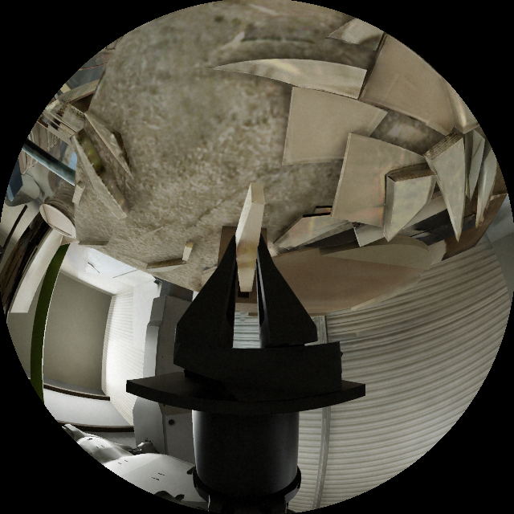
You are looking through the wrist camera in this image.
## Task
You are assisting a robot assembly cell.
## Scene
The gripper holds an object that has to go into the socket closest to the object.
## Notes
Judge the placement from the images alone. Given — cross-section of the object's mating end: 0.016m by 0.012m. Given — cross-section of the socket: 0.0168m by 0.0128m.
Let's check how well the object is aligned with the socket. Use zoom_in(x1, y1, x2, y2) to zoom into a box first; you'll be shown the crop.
zoom_in(200, 230, 300, 330)
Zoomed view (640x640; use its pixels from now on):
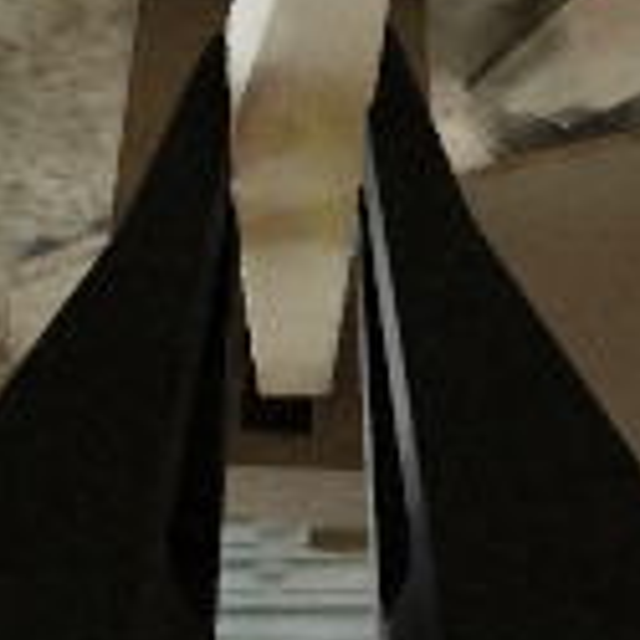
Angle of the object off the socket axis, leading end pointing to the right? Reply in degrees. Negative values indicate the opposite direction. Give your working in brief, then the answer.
Leading end at (293, 350)
50 mm back along its center line: (299, 195)
If it were straight, that would be at (305, 208)
The difference has a component of 6.7 px to the left
At about 8.32 px/mm, that's 6.7 / 8.32 = 0.8 mm
Its back end leans asin(0.8 / 50) = 1° that way, so its leading end points to the right
Final answer: +1
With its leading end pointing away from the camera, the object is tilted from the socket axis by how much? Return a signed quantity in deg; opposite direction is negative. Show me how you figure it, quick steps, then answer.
If it were straight, the object would be seen about 20° from end-on
It's seen about 22° from end-on
Its back end leans 22 - 20 = 2° further from the camera, so its leading end points nearer to the camera
Final answer: -2
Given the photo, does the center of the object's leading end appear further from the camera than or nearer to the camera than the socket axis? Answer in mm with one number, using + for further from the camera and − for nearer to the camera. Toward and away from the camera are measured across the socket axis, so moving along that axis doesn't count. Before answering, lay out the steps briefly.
Leading end at (293, 350), socket at (278, 382)
Gap along the axis ≈ 1.5 mm
Pushed straight in, it lands at (293, 354)
Its miss has a component of 29.3 px further from the camera
Scale that way ≈ 5.88 px/mm
Offset = 29.3 / 5.88 = 5.0 mm
Final answer: +5.0
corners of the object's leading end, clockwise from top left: (258, 305), (326, 305), (329, 397), (259, 398)
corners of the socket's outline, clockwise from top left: (241, 331), (320, 334), (318, 434), (236, 431)
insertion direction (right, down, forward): [-0.08, 0.48, 0.87]
